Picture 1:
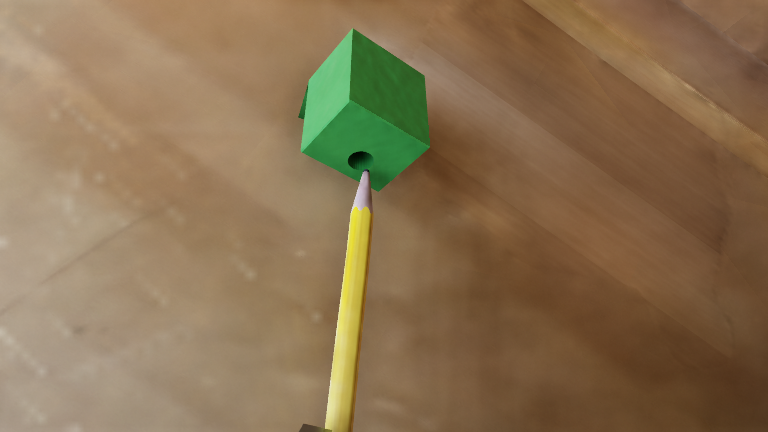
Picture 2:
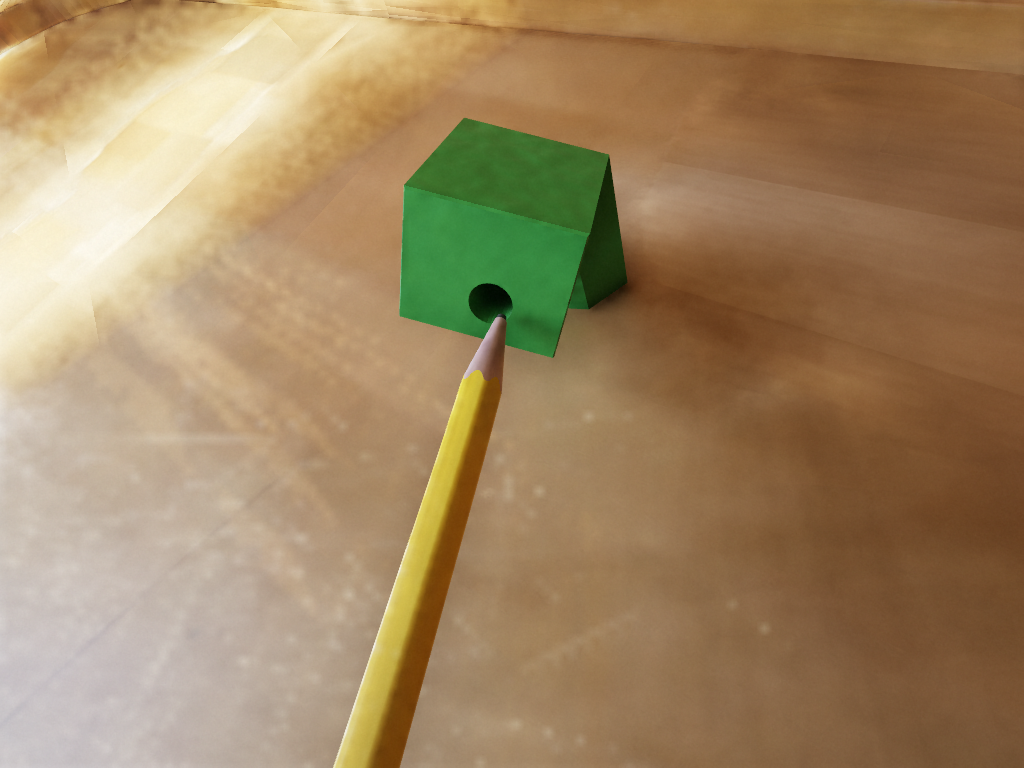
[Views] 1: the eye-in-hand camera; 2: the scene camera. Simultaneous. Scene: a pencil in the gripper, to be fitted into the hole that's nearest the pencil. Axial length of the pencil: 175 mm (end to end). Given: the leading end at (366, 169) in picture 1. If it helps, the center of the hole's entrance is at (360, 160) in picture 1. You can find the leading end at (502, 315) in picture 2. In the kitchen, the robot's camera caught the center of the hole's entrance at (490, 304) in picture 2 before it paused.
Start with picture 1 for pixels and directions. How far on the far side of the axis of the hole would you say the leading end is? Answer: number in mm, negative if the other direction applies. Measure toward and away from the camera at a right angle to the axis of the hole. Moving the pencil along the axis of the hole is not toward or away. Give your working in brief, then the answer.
Picture 1: leading end at (366, 169), hole at (360, 160)
Picture 2: leading end at (502, 315), hole at (490, 304)
Let g be the gap along the axis, d the offset away from picture 1's camera, and s the offset to the right in picture 1
s ≈ 1.9 mm
In picture 1 it looks 2.6 mm out along the axis: 0.71 g + 0.7 d = 2.6
In picture 2 it looks 2.8 mm across the axis (right is positive): 0.73 d + 0.68 s = 2.8
Solving: g = 1.6 mm, d = 2.1 mm
So: 2.1

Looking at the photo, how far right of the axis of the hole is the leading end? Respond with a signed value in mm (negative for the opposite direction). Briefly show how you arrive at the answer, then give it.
Leading end at (366, 169), hole at (360, 160)
Gap along the axis ≈ 1.7 mm
Pushed straight in, it lands at (366, 165)
Its miss has a component of 6.0 px right
Scale that way ≈ 3.12 px/mm
Offset = 6.0 / 3.12 = 1.9 mm
So: 1.9

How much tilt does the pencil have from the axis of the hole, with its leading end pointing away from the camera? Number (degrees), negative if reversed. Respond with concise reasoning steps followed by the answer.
If it were straight, the pencil would be seen about 46° from end-on
It's seen about 56° from end-on
Its tail end leans 56 - 46 = 10° farther from the camera, so its leading end points closer to the camera
So: -10

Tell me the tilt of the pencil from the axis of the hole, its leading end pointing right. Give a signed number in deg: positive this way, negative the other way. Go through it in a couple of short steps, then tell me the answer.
Leading end at (366, 169)
50 mm back along its center line: (349, 317)
If it were straight, that would be at (364, 304)
The difference has a component of 14.4 px left
At about 3.67 px/mm, that's 14.4 / 3.67 = 3.9 mm
Its tail end leans asin(3.9 / 50) = 4° that way, so its leading end points right
So: 4

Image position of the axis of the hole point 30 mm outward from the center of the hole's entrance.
(358, 235)

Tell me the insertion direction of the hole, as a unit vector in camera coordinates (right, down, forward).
[0.00, -0.77, 0.64]

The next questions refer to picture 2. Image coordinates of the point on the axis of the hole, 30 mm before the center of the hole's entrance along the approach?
(440, 419)

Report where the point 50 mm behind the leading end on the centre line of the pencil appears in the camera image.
(417, 595)

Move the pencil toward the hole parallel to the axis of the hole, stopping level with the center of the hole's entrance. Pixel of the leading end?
(504, 310)
